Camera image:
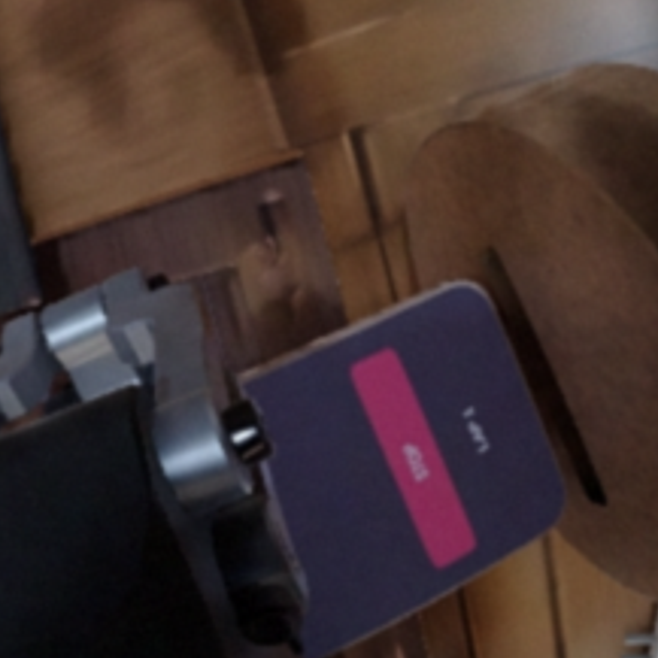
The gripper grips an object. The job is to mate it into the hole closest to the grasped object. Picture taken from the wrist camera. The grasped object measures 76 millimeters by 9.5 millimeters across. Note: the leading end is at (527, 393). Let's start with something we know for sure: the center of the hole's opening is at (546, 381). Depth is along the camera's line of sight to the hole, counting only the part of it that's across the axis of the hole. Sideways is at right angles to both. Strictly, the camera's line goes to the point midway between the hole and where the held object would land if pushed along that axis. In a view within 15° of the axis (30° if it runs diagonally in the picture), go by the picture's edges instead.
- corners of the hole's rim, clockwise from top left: (475, 250), (493, 243), (610, 508), (587, 500)
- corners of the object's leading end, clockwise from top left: (475, 289), (489, 285), (573, 495), (558, 491)
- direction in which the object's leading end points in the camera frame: [0.90, -0.37, 0.21]
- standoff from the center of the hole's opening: 3 mm
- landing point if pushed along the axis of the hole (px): (536, 388)

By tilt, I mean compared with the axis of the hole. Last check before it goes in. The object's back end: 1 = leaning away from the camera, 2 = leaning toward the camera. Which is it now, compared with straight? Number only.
2

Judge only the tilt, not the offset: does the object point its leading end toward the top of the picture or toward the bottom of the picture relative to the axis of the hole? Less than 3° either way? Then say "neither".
neither

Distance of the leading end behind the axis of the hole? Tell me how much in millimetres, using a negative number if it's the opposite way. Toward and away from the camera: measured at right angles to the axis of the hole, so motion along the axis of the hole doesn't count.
9

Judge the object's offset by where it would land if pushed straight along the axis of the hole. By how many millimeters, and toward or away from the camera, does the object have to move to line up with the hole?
9 mm toward the camera.

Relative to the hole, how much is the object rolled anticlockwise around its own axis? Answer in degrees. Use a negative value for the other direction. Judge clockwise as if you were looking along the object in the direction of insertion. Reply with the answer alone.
0.5
